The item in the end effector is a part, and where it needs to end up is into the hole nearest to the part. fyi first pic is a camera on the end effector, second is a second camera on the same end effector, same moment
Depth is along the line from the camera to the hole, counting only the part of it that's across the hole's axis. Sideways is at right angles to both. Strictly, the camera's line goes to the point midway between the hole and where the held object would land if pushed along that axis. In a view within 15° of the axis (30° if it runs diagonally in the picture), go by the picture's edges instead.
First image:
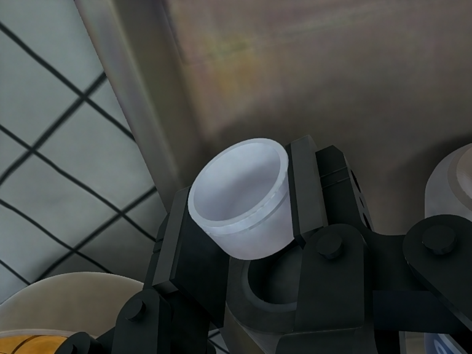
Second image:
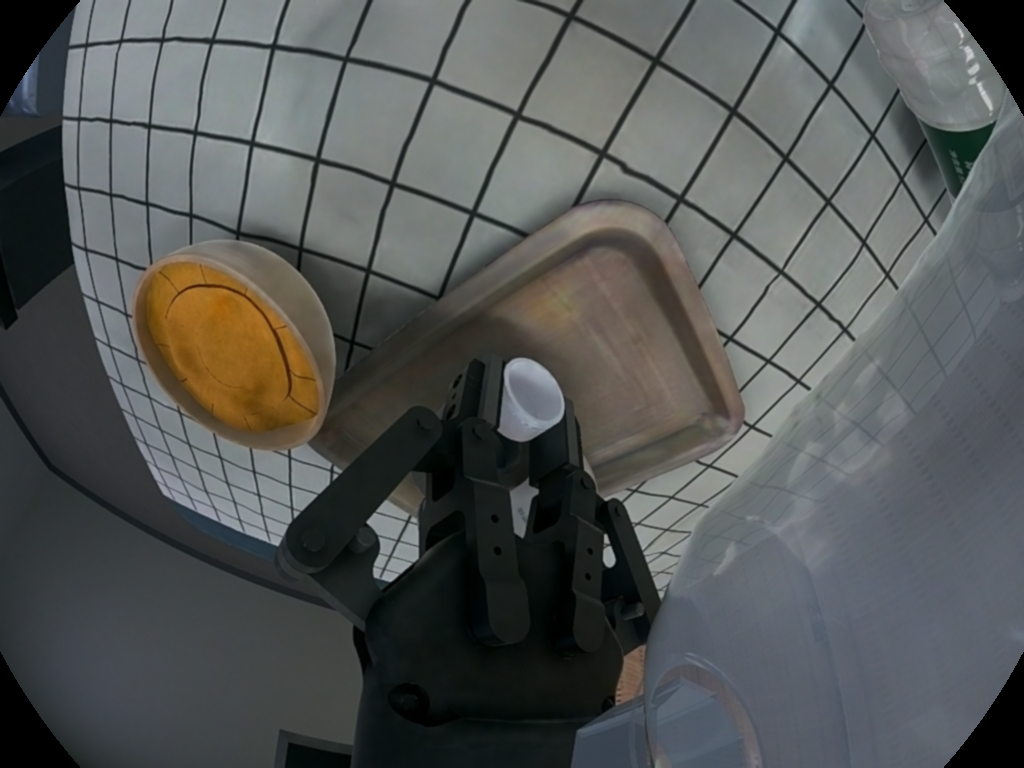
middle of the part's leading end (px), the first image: [264, 216]
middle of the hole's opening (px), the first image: [293, 258]
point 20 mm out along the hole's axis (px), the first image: [262, 213]
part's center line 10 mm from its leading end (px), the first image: [247, 195]
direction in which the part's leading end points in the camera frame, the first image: [0.50, 0.63, 0.59]
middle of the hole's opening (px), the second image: [490, 436]
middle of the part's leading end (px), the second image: [510, 409]
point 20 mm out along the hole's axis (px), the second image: [518, 411]
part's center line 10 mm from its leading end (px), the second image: [525, 398]
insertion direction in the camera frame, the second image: [-0.60, 0.59, 0.54]
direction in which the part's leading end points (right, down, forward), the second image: [-0.60, 0.49, 0.63]
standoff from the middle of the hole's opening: 16.5 mm
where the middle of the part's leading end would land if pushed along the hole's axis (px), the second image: [488, 430]
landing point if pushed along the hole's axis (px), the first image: [289, 252]
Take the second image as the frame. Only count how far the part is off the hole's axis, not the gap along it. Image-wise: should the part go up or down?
Down
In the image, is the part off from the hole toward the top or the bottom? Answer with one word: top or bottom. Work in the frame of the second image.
top
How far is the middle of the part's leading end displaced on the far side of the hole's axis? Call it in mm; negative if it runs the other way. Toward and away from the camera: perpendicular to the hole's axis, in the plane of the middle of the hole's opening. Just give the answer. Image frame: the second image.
2.1
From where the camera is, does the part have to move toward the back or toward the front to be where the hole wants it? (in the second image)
front
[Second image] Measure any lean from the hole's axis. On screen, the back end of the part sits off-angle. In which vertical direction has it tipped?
Down
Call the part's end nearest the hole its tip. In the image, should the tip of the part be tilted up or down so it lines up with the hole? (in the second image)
down
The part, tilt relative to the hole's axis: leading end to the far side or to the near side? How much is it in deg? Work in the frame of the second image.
6° to the far side
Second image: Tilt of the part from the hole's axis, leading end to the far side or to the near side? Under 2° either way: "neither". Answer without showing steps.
far side
